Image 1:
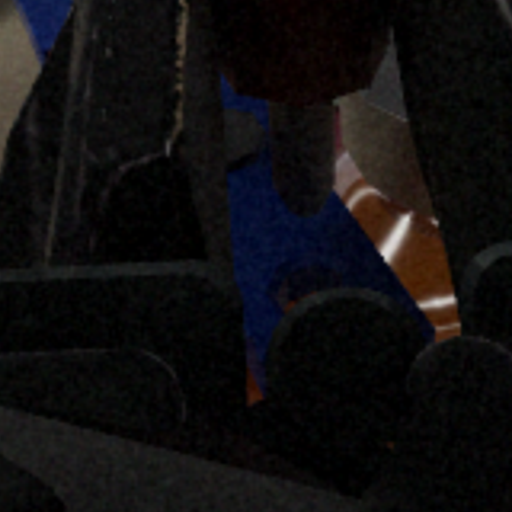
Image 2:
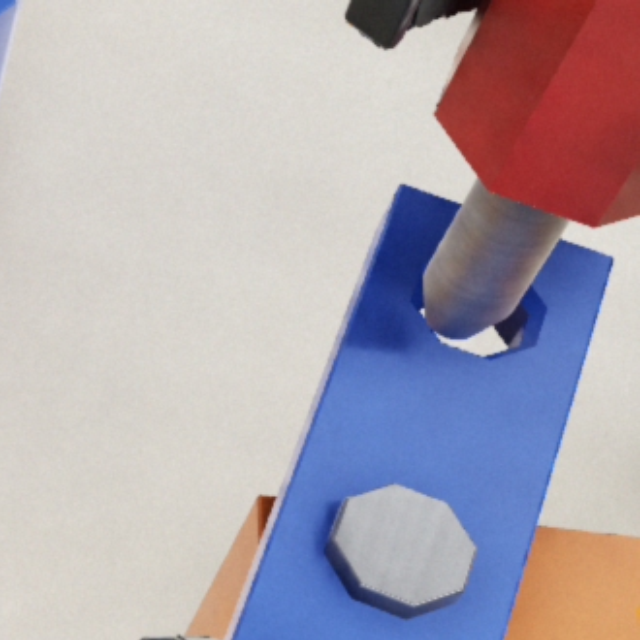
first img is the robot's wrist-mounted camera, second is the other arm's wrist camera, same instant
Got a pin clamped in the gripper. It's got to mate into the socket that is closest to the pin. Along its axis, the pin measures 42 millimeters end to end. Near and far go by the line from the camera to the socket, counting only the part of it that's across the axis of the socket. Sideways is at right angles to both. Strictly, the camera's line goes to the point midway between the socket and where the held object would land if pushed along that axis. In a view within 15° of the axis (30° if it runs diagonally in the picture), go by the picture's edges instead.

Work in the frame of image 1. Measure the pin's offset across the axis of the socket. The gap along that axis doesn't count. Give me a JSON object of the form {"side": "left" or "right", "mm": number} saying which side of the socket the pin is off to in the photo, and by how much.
{"side": "left", "mm": 0.9}
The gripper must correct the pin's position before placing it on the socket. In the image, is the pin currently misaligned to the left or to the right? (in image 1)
To the left
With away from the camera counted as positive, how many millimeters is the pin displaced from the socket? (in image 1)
7.5 mm
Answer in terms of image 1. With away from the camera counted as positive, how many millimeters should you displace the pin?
-7.5 mm
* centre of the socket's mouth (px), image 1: (316, 290)
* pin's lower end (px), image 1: (304, 205)
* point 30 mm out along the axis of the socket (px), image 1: (308, 70)
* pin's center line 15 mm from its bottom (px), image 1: (301, 102)
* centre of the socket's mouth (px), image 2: (478, 304)
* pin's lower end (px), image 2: (450, 320)
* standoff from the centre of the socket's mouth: 5.1 mm
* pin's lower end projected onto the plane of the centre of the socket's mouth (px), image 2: (427, 359)
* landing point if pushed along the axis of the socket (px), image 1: (306, 237)
